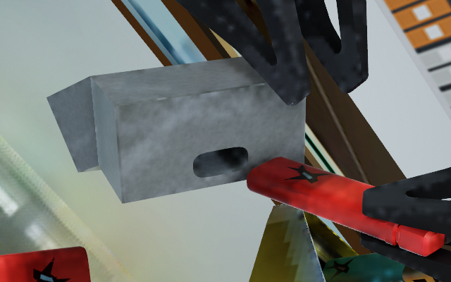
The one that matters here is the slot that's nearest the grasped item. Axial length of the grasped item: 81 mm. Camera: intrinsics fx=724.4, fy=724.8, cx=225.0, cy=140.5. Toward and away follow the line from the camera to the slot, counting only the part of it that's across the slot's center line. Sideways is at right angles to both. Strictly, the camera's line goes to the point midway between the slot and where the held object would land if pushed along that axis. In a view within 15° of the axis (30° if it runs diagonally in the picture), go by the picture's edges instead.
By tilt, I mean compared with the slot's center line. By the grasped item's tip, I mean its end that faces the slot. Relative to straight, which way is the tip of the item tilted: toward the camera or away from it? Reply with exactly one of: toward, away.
toward
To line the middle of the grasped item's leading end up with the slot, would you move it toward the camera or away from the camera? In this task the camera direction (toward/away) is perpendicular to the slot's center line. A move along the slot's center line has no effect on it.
Toward
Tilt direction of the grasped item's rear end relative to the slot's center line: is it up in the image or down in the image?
Up
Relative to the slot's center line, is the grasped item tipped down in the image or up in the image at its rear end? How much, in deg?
Up, 19°
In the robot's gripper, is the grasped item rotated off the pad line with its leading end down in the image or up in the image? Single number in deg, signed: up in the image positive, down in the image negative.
-1
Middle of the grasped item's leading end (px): (263, 172)
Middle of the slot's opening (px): (221, 162)
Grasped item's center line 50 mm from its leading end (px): (368, 208)
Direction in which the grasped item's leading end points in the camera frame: [-0.73, -0.24, 0.64]
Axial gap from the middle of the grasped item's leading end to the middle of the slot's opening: 5.1 mm
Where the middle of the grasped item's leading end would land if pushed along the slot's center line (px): (258, 168)
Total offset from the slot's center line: 17.5 mm
